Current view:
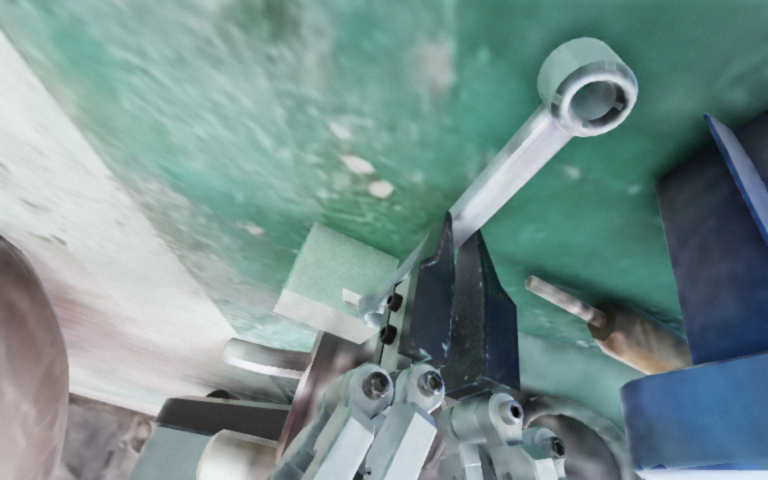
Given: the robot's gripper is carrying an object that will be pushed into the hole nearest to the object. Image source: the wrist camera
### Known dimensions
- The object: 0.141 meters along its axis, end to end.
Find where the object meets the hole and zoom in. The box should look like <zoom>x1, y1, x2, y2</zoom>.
<zoom>270, 250, 420, 400</zoom>
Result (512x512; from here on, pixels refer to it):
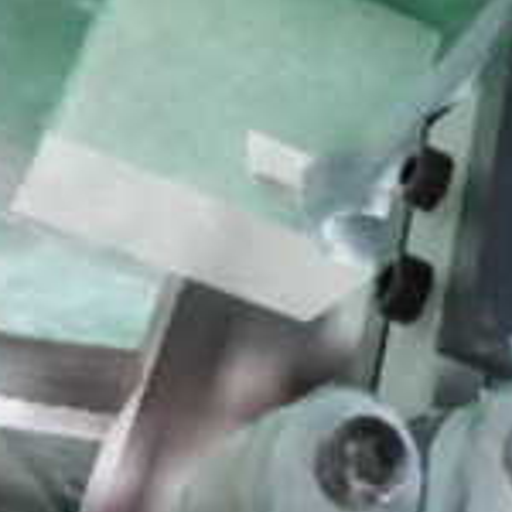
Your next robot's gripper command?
Swing the object's tail end 4° to the left and 10° toward the bottom of the picture, pivoting on its leading end. Shift the object 0.9 mm to the left and 14.8 mm toward the top of the picture. Then guide it straight in.
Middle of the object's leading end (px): (338, 246)
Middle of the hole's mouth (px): (303, 179)
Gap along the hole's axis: 13.5 mm
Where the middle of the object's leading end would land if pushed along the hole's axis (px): (305, 271)
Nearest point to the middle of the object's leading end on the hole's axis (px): (334, 149)
